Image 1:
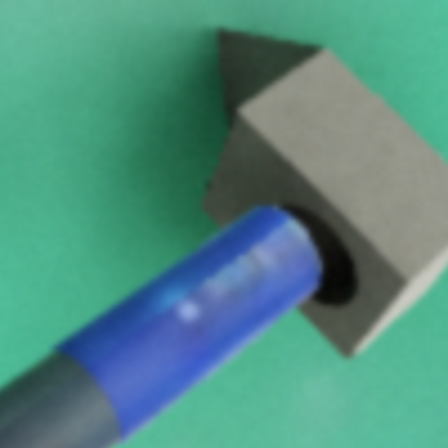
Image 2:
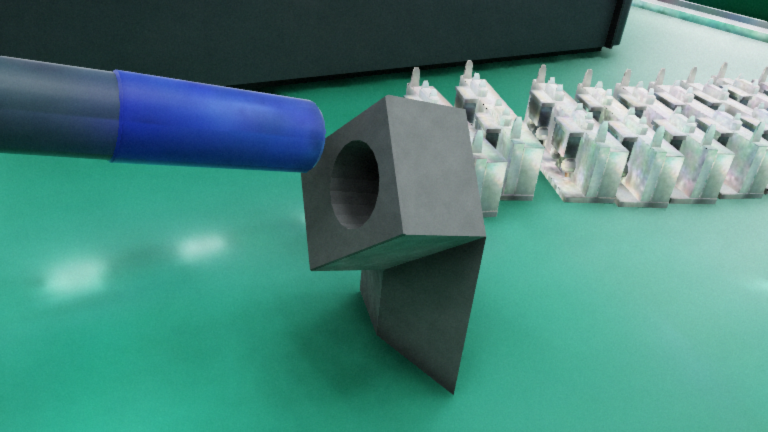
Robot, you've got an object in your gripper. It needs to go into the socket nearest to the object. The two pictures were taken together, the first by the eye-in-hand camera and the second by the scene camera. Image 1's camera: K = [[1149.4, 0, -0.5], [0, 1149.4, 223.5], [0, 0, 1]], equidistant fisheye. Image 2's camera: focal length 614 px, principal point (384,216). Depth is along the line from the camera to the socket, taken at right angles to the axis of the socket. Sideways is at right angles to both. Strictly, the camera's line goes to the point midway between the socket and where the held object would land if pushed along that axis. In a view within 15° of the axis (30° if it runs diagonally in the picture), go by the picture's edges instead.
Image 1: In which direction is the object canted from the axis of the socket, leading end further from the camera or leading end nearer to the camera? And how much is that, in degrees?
1° nearer
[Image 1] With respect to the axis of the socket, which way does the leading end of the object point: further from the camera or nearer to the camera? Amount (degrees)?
1° nearer
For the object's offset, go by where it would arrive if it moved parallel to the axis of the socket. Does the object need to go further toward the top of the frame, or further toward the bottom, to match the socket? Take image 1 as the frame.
Further toward the bottom
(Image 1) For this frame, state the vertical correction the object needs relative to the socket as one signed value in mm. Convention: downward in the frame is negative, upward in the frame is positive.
-3.8 mm
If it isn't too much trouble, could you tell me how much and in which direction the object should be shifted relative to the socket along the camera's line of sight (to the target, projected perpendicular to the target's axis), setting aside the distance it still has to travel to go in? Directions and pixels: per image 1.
10.7 mm away from the camera
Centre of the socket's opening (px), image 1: (311,256)
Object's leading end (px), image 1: (287,246)
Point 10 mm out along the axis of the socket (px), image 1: (272,288)
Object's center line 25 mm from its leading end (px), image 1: (173,331)
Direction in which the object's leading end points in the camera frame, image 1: [0.79, -0.51, 0.34]
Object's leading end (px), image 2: (309,137)
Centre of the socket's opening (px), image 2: (353,184)
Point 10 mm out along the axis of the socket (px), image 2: (315,181)
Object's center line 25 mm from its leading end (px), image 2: (201,126)
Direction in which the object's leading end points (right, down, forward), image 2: [0.82, 0.02, 0.58]
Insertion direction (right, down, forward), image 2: [0.81, 0.04, 0.59]
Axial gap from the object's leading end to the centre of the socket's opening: 0.94 cm
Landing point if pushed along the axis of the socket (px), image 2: (344,141)
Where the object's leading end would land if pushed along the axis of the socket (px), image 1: (325,216)
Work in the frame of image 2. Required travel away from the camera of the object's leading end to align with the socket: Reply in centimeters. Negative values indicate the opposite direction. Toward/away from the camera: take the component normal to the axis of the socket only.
-0.57
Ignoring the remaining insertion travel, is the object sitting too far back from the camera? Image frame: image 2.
Yes.
